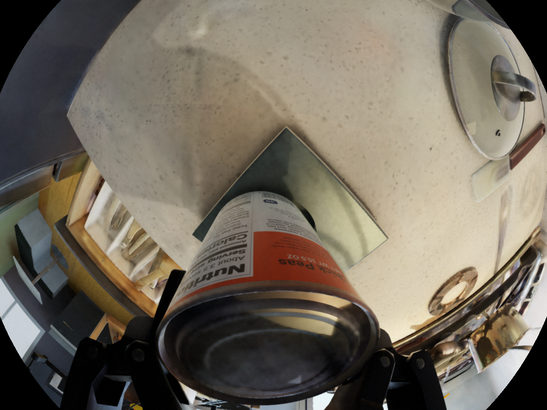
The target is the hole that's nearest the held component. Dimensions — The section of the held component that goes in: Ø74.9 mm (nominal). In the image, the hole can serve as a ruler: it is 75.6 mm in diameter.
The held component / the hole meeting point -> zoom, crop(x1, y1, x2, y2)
crop(80, 100, 390, 410)
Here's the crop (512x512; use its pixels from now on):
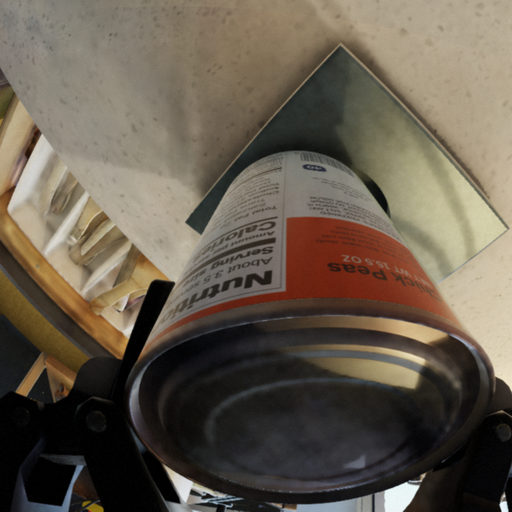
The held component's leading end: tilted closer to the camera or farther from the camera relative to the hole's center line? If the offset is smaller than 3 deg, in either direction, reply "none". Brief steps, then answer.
Leading end at (297, 227)
50 mm back along its center line: (301, 286)
If it were straight, that would be at (280, 304)
The difference has a component of 19.0 px closer to the camera
At about 1.95 px/mm, that's 19.0 / 1.95 = 9.7 mm
Its rear end leans asin(9.7 / 50) = 11° that way, so its leading end points farther from the camera
So: Farther
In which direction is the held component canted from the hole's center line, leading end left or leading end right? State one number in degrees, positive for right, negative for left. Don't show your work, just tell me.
-7
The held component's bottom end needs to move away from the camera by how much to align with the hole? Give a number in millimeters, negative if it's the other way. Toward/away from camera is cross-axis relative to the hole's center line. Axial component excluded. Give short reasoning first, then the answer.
Leading end at (297, 227), hole at (315, 226)
Gap along the axis ≈ 9.5 mm
Pushed straight in, it lands at (299, 216)
Its miss has a component of 6.3 px closer to the camera
Scale that way ≈ 1.66 px/mm
Offset = 6.3 / 1.66 = 3.8 mm
So: 3.8
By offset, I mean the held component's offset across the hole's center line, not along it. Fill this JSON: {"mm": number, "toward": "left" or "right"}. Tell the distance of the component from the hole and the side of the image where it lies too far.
{"mm": 8.7, "toward": "left"}
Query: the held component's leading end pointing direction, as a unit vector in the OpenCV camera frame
[-0.09, -0.25, 0.96]
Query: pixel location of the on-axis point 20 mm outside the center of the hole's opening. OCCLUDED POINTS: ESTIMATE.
(312, 250)
